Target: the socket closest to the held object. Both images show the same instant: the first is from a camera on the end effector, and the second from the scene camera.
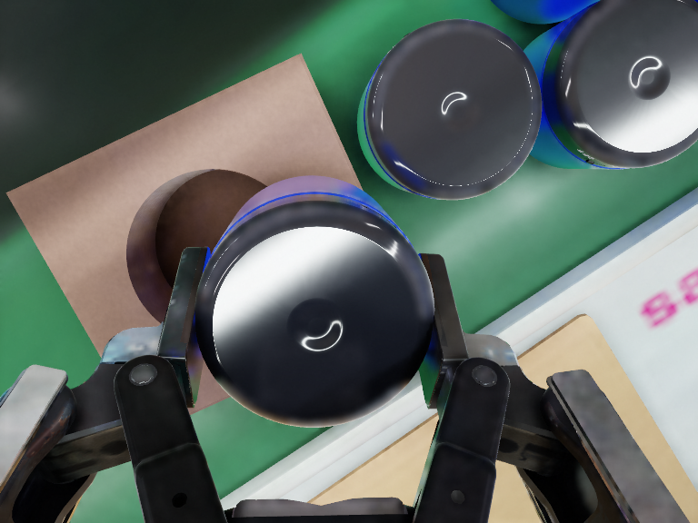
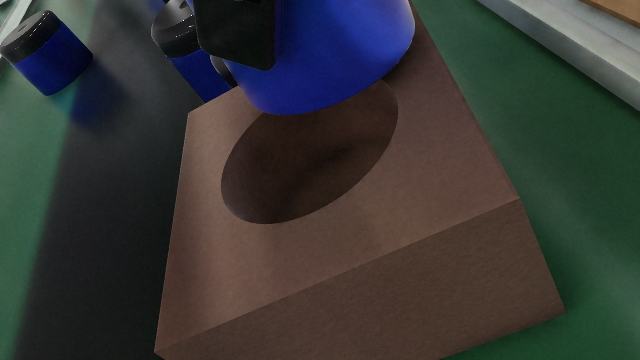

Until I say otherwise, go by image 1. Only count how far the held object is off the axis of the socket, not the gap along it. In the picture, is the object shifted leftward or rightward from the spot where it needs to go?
It's shifted rightward.

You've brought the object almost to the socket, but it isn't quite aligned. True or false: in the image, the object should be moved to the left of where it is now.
True

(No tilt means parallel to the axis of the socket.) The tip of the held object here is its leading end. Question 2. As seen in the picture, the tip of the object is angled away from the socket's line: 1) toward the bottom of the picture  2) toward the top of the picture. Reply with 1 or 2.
2

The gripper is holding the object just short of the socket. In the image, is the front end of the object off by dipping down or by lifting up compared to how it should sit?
up

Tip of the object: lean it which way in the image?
Right

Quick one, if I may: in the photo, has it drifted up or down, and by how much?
Down, 1 mm

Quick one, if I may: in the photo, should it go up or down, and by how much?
Up, 1 mm

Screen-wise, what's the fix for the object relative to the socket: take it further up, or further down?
Take it further up on the screen.
